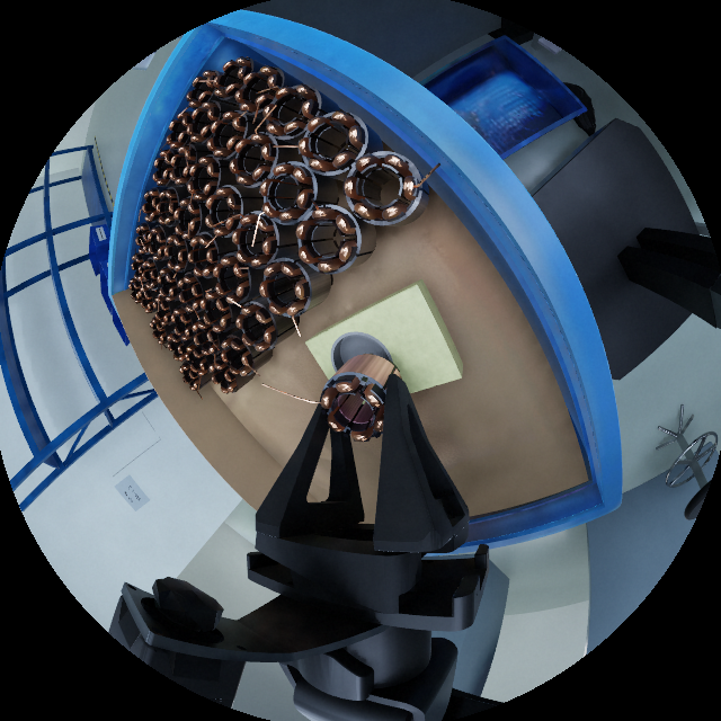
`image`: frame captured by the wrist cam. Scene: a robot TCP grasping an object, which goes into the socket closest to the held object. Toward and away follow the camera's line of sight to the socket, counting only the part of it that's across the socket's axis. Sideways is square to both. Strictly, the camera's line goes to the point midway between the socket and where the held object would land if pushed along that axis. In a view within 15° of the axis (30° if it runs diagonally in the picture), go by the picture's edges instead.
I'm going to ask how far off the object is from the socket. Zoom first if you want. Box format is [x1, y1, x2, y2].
[280, 270, 470, 460]
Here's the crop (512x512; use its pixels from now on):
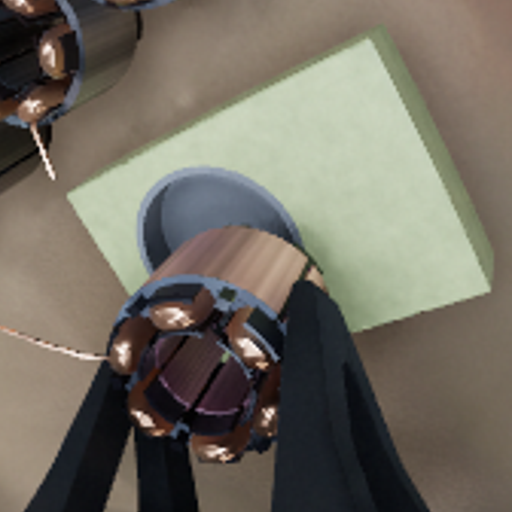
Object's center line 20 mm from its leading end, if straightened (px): (215, 355)
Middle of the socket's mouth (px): (217, 251)
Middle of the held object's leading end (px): (251, 300)
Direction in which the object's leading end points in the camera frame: [0.33, -0.37, 0.87]
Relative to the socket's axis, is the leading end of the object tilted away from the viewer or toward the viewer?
Away
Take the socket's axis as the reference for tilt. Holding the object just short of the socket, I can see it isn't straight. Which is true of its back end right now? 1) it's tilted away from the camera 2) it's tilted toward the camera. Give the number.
2
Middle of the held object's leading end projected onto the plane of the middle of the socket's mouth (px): (272, 266)
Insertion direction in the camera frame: [0.38, -0.46, 0.80]
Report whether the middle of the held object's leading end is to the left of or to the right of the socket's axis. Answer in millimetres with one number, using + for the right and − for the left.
12.5
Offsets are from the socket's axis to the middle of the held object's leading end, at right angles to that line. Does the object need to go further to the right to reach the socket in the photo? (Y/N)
N
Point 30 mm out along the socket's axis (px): (160, 321)
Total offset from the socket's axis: 13.8 mm
